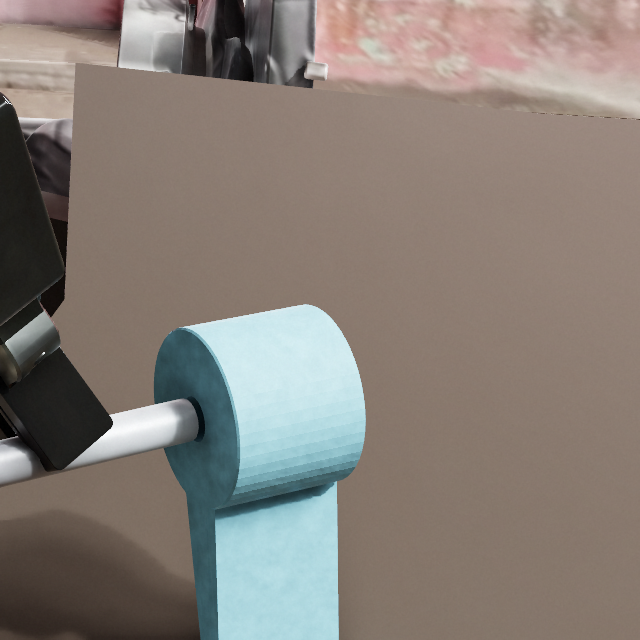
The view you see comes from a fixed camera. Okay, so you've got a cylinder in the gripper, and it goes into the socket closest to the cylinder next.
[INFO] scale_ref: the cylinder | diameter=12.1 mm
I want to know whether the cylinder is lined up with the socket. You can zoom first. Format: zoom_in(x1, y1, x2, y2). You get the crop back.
zoom_in(60, 340, 220, 500)
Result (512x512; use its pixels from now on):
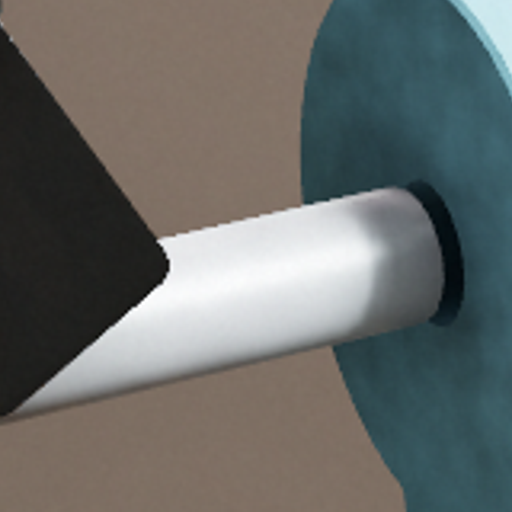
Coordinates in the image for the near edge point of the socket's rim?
[460, 247]
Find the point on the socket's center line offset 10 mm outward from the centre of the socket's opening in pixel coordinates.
[326, 275]
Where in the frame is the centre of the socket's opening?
[429, 253]
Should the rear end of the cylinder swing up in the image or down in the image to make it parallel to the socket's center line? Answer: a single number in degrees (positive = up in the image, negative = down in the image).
1
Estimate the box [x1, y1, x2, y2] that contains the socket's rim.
[395, 179, 464, 327]
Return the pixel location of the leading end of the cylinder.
[408, 254]
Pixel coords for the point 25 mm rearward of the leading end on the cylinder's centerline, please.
[156, 314]
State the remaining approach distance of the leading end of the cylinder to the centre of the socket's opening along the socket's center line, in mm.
2.1 mm
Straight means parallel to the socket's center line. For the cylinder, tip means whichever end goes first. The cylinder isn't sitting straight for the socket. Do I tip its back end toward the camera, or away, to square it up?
Away
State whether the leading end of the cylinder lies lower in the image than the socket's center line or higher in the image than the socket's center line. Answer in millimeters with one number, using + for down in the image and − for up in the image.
-0.3
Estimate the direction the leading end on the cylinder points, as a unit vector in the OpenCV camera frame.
[0.82, -0.18, 0.54]
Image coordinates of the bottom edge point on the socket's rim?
[444, 327]
